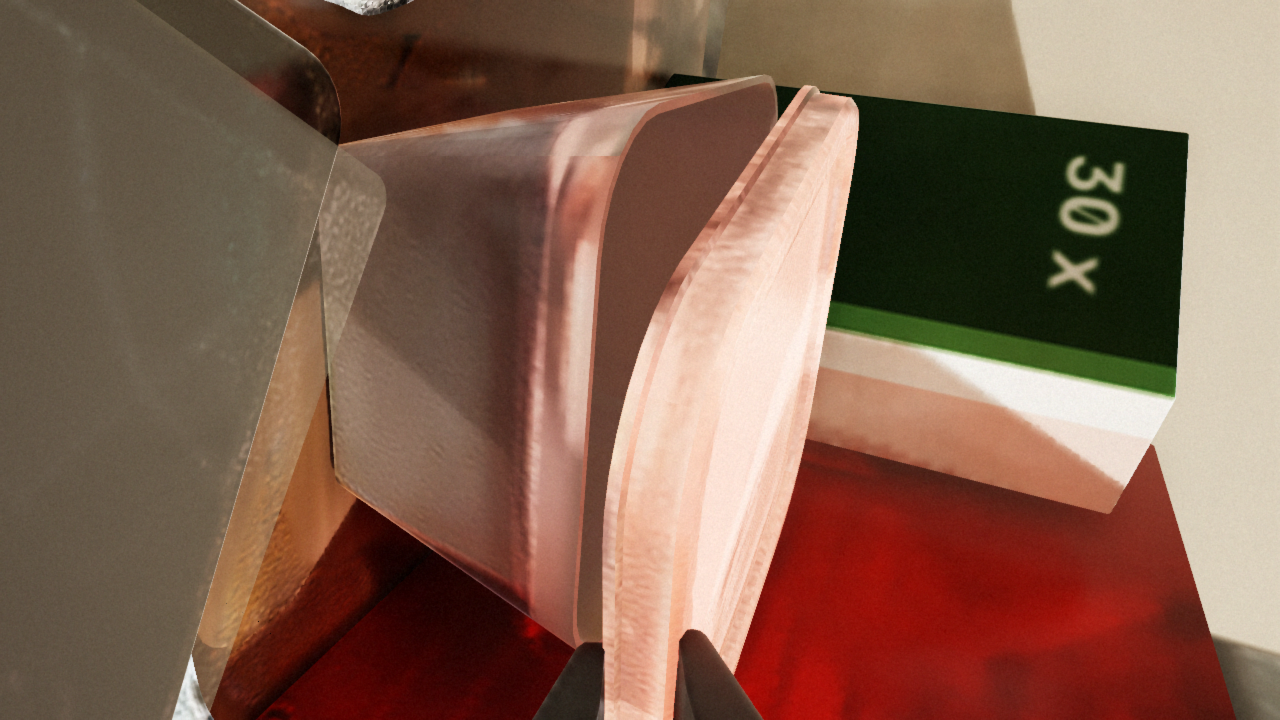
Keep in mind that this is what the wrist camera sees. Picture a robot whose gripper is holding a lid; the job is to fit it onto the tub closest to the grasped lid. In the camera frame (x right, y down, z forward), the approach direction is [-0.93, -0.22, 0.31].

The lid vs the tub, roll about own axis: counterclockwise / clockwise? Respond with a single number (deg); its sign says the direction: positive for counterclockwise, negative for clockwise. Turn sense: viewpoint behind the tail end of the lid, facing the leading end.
+12
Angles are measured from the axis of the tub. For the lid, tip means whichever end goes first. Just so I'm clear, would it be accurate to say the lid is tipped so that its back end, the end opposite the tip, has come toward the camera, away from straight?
No
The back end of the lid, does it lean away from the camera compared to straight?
Yes
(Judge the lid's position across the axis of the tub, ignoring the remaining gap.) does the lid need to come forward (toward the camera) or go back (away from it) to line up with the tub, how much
back, 16 mm
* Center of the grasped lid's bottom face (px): x=722, y=443
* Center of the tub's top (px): x=691, y=341
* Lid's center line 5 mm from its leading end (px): x=749, y=450
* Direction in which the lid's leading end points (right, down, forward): [-0.94, -0.22, 0.27]
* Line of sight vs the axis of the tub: 75°
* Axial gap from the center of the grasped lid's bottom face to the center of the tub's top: 14 mm
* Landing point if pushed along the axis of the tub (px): x=648, y=424
